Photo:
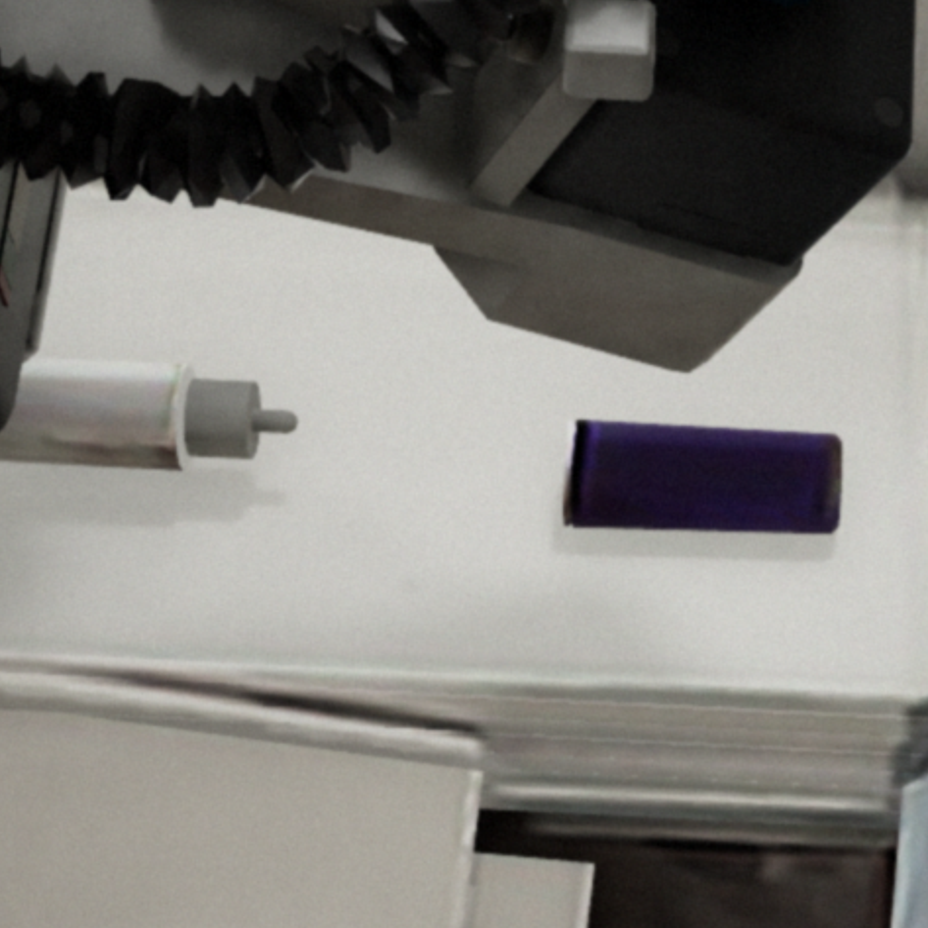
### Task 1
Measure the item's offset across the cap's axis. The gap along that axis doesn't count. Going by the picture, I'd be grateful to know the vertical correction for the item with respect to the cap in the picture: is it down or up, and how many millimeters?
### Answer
Down, 4.6 mm
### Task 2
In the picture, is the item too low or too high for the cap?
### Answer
It's too high in the picture.
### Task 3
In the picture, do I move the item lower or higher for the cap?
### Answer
Move it lower in the picture.
